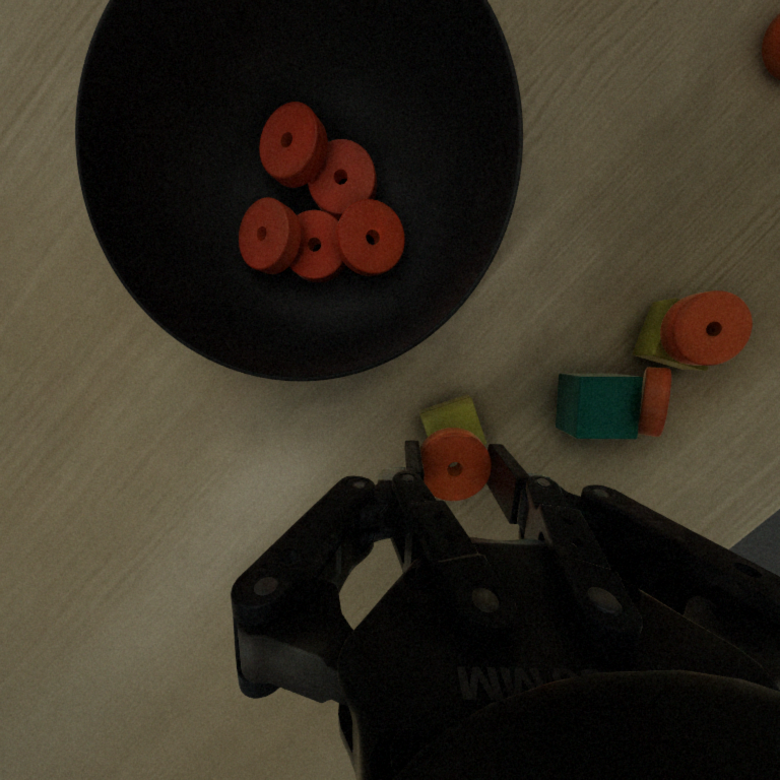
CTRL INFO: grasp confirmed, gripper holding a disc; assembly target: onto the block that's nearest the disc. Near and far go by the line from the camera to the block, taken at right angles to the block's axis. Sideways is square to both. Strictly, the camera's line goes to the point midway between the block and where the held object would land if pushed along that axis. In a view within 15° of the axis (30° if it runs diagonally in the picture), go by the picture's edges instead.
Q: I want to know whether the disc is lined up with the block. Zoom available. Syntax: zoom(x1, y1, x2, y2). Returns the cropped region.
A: zoom(330, 360, 530, 560)
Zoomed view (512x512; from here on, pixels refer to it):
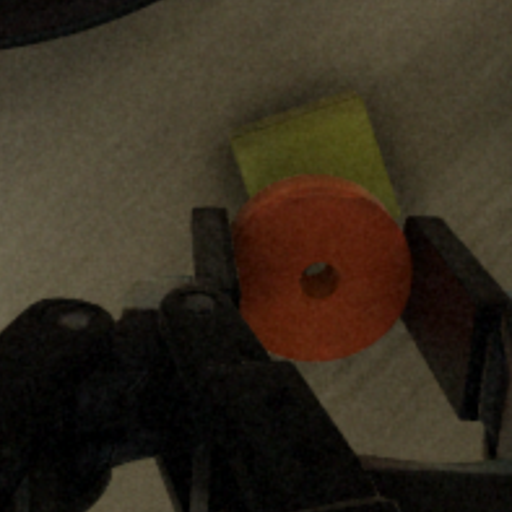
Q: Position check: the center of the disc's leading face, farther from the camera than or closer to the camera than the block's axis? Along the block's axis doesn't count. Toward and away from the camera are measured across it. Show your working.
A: Leading end at (309, 256), block at (315, 178)
Gap along the axis ≈ 19.5 mm
Pushed straight on, it lands at (297, 227)
Its miss has a component of 36.7 px farther from the camera
Scale that way ≈ 4.27 px/mm
Offset = 36.7 / 4.27 = 8.6 mm
Answer: farther
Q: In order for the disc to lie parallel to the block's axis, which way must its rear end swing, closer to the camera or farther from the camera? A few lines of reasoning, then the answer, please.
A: If it were straight, the disc would be seen about 21° from end-on
It's seen about 28° from end-on
Its rear end leans 28 - 21 = 7° farther from the camera, so its leading end points closer to the camera
Answer: closer
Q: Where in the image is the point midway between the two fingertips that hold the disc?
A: (309, 252)
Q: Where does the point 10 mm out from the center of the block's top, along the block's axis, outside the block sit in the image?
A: (322, 190)
